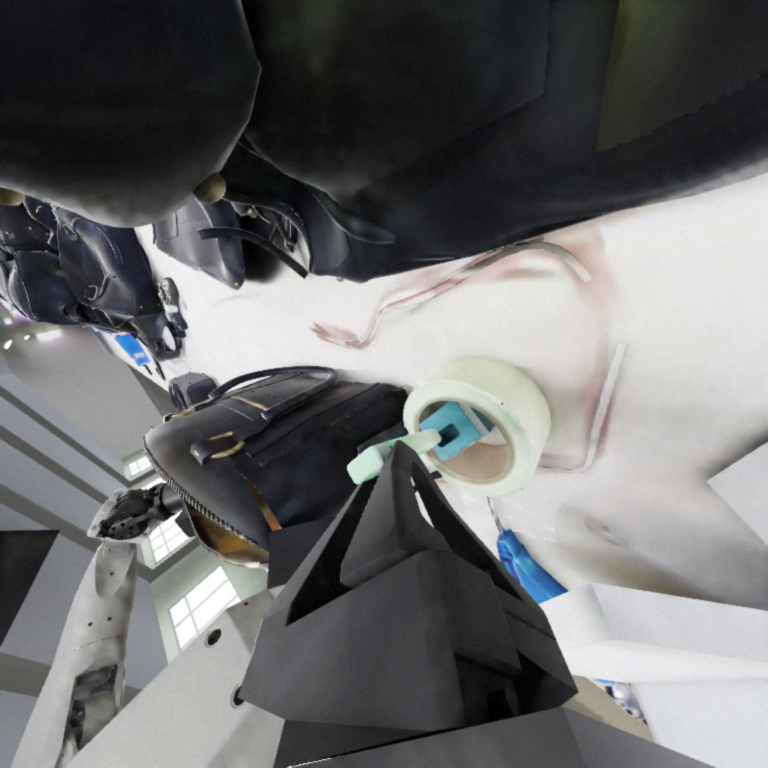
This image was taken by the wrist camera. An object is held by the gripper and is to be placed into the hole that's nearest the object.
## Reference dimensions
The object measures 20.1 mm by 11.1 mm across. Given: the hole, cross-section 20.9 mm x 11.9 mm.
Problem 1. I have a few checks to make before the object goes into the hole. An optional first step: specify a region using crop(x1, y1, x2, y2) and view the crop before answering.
crop(380, 390, 480, 490)
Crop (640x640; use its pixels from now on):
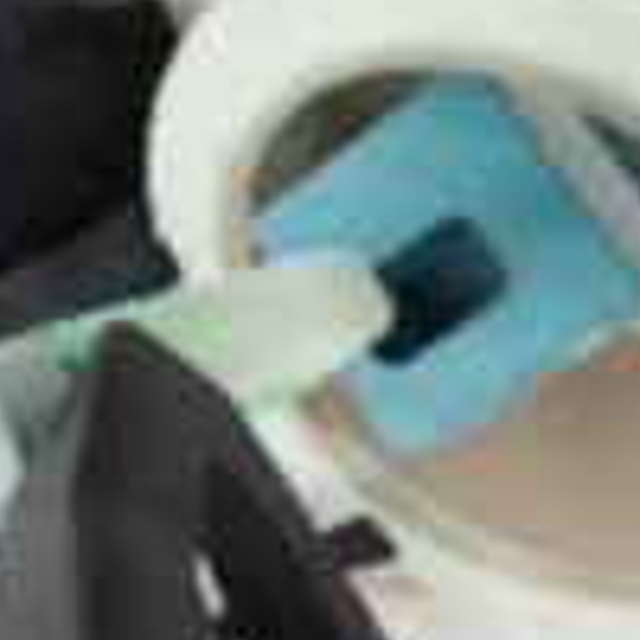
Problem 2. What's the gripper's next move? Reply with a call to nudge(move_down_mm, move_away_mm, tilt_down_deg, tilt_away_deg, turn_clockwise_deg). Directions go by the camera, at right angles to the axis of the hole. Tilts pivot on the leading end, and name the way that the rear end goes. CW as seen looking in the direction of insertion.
nudge(-1.2, -6.9, -3, 2, 1)
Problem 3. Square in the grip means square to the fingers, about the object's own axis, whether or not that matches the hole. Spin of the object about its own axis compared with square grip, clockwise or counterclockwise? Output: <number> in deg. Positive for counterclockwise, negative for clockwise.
0.1
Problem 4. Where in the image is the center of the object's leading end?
(311, 324)
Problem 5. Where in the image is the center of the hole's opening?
(423, 291)
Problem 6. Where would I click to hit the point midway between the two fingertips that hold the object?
(86, 441)
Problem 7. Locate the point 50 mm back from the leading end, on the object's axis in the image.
(122, 397)
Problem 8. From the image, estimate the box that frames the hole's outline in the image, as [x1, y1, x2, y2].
[333, 204, 518, 377]
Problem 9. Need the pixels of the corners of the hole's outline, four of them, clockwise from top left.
(333, 296), (461, 204), (518, 286), (386, 377)
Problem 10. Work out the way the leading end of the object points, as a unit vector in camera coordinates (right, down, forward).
[0.49, 0.06, 0.87]
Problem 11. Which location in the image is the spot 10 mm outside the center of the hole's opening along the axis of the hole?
(396, 296)
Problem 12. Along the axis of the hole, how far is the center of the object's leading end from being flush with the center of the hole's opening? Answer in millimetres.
21.0 mm
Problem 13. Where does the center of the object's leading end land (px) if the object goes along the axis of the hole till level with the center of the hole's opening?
(374, 311)
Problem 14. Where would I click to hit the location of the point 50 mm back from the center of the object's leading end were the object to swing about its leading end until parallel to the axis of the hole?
(99, 367)
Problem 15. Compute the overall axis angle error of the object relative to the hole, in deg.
3.9 degrees
